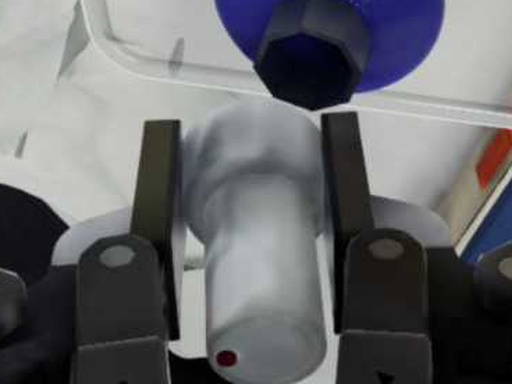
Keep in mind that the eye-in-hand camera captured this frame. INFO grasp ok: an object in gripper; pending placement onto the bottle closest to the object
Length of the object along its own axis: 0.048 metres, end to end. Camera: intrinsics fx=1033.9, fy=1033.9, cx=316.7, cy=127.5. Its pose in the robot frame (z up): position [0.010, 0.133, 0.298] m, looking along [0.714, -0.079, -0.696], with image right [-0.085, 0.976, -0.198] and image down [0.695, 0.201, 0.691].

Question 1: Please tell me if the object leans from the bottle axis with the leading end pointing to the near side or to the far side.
Far side
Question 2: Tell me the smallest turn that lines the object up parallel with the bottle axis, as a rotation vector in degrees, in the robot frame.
[14, 8, 0]
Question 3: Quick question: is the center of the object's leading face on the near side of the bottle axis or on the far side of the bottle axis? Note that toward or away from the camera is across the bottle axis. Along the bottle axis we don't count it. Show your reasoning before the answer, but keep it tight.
Leading end at [254, 157], bottle at [306, 70]
Gap along the axis ≈ 22.4 mm
Pushed straight on, it lands at [280, 79]
Its miss has a component of 16.8 px to the far side
Scale that way ≈ 3.56 px/mm
Offset = 16.8 / 3.56 = 4.7 mm
Answer: Far side
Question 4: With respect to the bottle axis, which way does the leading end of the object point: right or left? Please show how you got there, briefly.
Leading end at [254, 157]
30 mm back along its center line: [255, 271]
If it were straight, that would be at [212, 282]
The difference has a component of 38.1 px right
At about 5.92 px/mm, that's 38.1 / 5.92 = 6.4 mm
Its tail end leans asin(6.4 / 30) = 12° that way, so its leading end points left
Answer: Left
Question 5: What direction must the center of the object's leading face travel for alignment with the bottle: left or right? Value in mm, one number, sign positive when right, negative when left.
4.5
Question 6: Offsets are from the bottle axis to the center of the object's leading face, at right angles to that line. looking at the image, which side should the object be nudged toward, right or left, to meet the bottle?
right
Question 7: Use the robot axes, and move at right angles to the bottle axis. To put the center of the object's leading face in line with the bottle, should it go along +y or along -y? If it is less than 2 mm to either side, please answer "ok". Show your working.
Move right ≈ 4.5 mm, along [0.16, 0.99, 0.00]
Move to the far side ≈ -4.7 mm, along [0.99, -0.16, 0.00]
y: 4.5 × 0.99 + -4.7 × -0.16 = 5.2 mm
Answer: +y
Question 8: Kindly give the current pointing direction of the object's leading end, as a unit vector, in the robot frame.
[0.13, -0.24, -0.96]
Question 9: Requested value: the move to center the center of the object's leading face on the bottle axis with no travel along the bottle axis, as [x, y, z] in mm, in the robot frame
[-3.9, 5.2, 0.0]
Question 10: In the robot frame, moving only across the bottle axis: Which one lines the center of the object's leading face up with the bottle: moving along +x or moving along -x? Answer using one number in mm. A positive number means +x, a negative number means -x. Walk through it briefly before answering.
Move right ≈ 4.5 mm, along [0.16, 0.99, 0.00]
Move to the far side ≈ -4.7 mm, along [0.99, -0.16, 0.00]
x: 4.5 × 0.16 + -4.7 × 0.99 = -3.9 mm
Answer: -3.9
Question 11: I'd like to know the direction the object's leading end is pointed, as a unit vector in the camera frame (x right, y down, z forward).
[-0.05, -0.62, 0.78]
